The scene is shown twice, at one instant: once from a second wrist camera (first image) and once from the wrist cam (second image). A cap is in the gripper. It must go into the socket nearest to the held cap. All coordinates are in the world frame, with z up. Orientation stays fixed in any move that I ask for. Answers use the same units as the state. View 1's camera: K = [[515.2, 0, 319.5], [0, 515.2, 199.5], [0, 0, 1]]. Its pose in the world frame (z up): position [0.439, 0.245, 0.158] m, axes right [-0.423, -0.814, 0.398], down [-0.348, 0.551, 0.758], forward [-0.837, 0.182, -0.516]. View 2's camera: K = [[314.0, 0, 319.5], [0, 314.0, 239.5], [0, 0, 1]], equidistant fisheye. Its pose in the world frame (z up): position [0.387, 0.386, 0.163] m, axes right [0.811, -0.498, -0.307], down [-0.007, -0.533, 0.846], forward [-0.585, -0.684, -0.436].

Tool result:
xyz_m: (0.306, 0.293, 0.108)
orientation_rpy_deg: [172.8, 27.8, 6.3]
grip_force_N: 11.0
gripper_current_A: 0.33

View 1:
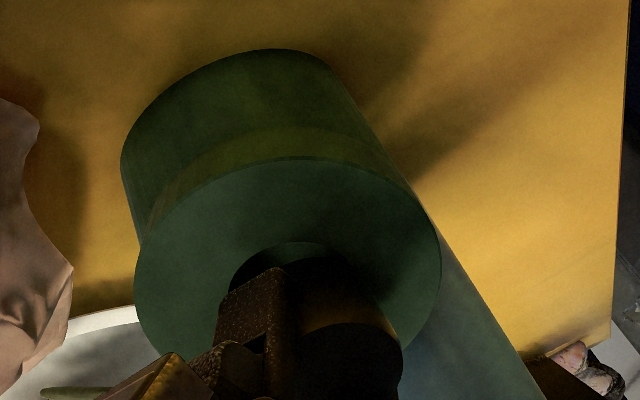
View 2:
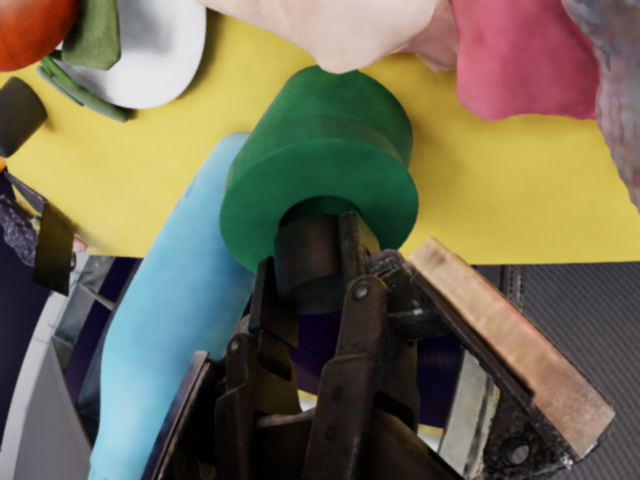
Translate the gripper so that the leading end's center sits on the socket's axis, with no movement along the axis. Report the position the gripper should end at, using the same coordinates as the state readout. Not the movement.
(0.310, 0.294, 0.106)

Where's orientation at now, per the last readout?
[172.8, 27.8, 6.3]
